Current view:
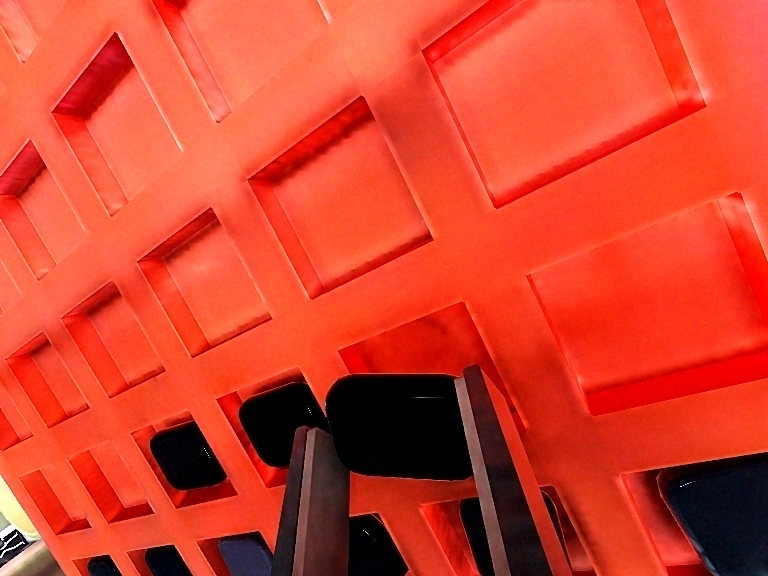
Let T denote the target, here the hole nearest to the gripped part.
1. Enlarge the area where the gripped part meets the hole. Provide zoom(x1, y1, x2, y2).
zoom(260, 170, 590, 500)
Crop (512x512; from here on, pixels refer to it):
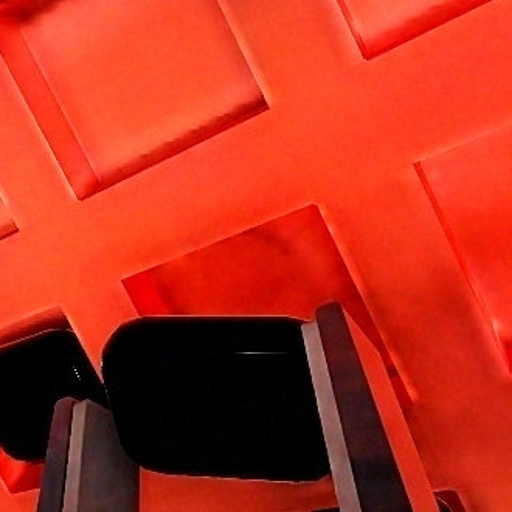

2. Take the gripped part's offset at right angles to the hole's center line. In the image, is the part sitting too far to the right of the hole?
No

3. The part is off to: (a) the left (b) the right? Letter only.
a

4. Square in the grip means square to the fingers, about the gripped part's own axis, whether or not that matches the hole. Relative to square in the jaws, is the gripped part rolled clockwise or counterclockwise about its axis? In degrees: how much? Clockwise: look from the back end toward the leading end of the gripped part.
Clockwise, 23.6°

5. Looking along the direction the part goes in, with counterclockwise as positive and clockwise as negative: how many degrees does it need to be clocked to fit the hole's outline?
23.5°

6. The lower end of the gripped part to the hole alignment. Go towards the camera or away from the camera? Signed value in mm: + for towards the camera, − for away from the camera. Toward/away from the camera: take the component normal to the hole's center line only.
-2.0

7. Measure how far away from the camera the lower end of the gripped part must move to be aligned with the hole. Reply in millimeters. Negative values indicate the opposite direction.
2.0

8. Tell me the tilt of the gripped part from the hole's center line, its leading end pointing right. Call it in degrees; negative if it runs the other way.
-12.1

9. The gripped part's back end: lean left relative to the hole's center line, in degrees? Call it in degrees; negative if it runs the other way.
-12.1

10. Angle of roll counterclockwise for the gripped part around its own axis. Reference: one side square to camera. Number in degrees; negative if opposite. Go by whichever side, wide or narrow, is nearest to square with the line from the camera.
12.1

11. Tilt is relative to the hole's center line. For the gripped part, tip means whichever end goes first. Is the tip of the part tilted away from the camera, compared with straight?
No

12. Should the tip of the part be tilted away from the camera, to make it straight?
Yes

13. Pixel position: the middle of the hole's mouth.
(257, 338)

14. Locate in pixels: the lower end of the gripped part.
(225, 380)

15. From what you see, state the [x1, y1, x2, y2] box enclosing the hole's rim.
[119, 201, 415, 450]

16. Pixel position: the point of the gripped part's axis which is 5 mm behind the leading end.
(222, 401)

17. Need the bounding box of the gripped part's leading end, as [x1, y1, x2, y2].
[116, 310, 338, 444]

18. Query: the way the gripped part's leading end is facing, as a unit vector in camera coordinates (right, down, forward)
[0.16, -0.44, 0.88]

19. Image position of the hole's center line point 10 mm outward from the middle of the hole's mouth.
(247, 363)

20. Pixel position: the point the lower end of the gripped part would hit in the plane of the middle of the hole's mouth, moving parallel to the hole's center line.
(250, 326)

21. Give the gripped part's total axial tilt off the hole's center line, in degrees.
14.0°
